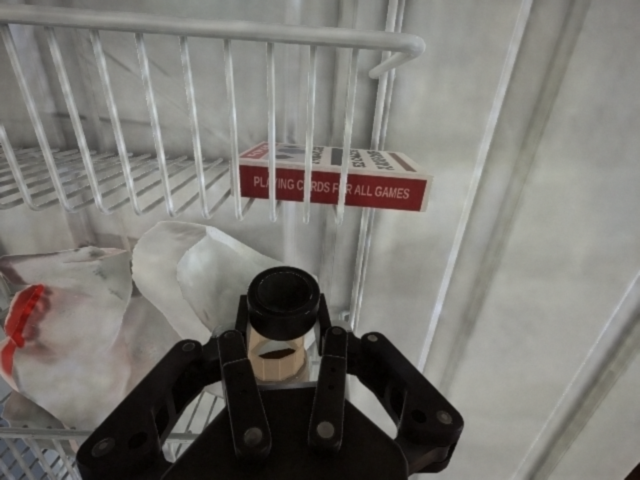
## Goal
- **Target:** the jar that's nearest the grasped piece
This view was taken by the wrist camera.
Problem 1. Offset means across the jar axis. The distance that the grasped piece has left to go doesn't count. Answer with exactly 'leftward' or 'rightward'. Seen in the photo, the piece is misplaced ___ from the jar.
rightward
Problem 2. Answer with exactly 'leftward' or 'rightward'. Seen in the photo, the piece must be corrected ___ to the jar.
leftward
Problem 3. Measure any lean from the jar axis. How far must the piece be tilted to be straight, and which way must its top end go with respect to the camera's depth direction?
12 degrees, top end away from the camera
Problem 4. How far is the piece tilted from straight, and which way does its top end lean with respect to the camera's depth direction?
12 degrees, top end toward the camera
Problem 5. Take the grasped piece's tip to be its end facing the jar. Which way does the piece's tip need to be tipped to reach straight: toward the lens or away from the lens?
Toward the lens, by 12°.
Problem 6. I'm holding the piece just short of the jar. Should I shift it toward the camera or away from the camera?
I should shift it toward the camera.
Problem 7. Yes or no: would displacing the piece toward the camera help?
Yes
